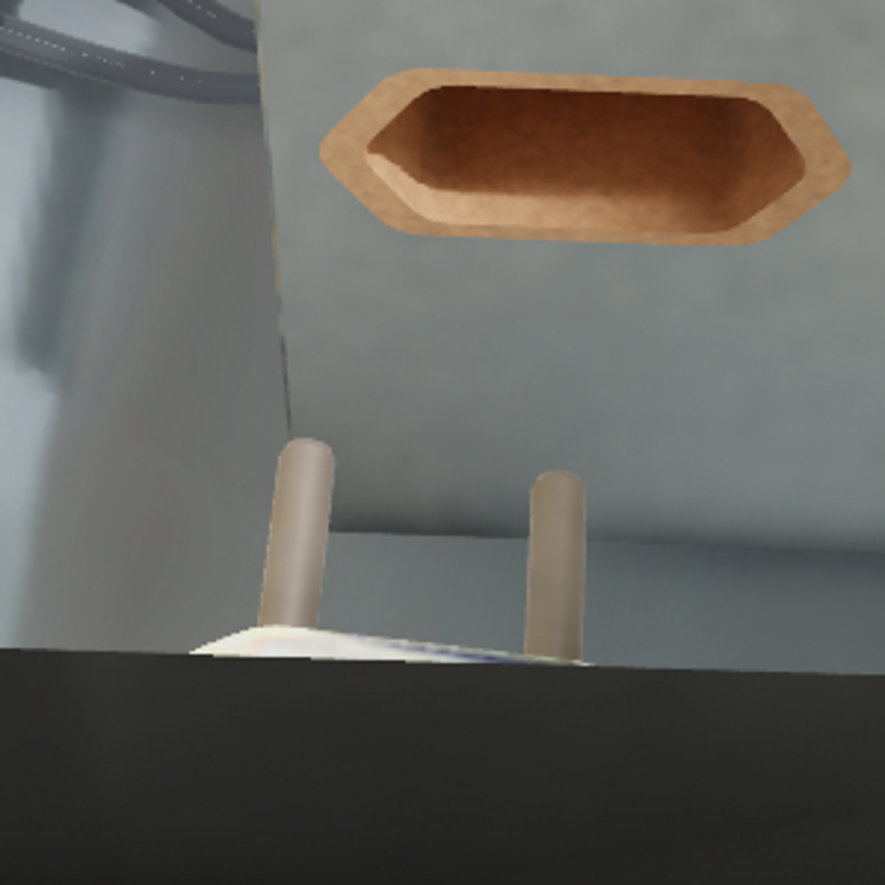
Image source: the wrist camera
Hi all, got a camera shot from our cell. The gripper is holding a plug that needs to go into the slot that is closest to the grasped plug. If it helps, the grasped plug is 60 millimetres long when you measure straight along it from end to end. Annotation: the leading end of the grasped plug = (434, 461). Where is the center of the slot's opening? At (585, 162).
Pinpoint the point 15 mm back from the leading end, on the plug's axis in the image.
(422, 634)
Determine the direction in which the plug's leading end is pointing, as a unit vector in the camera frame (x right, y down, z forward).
[0.05, -0.83, 0.55]
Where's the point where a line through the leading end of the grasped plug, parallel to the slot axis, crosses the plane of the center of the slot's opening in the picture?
(445, 157)
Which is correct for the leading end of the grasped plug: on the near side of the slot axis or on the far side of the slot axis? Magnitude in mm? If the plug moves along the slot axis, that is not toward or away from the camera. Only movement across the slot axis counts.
Near side, 0.6 mm
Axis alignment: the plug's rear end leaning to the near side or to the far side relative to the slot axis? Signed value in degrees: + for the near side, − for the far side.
0
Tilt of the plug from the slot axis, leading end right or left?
Right
